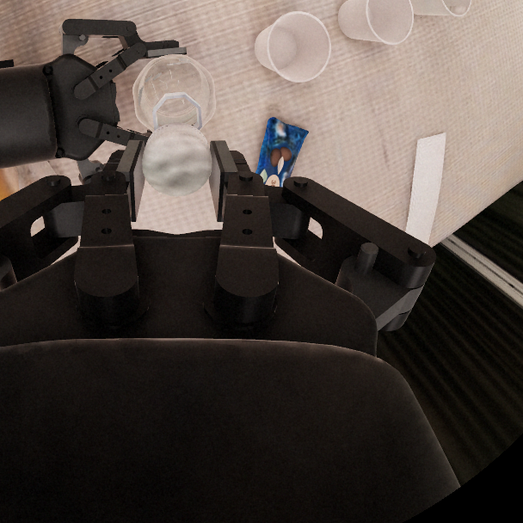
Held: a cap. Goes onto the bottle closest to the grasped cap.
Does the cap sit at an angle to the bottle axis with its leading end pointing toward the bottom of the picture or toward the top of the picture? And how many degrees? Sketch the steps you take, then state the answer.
Leading end at [177, 153]
10 mm back along its center line: [177, 161]
If it were straight, that would be at [177, 159]
The difference has a component of 1.9 px toward the bottom of the picture
At about 2.07 px/mm, that's 1.9 / 2.07 = 0.9 mm
Its back end leans asin(0.9 / 10) = 5° that way, so its leading end points toward the top of the picture
So: Up, 5 degrees
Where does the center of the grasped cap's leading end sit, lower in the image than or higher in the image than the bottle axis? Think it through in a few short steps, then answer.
Leading end at [177, 153], bottle at [177, 119]
Gap along the axis ≈ 8.9 mm
Pushed straight on, it lands at [176, 148]
Its miss has a component of 28.9 px toward the bottom of the picture
Scale that way ≈ 1.91 px/mm
Offset = 28.9 / 1.91 = 15.1 mm
So: Lower
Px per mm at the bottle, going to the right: 2.0
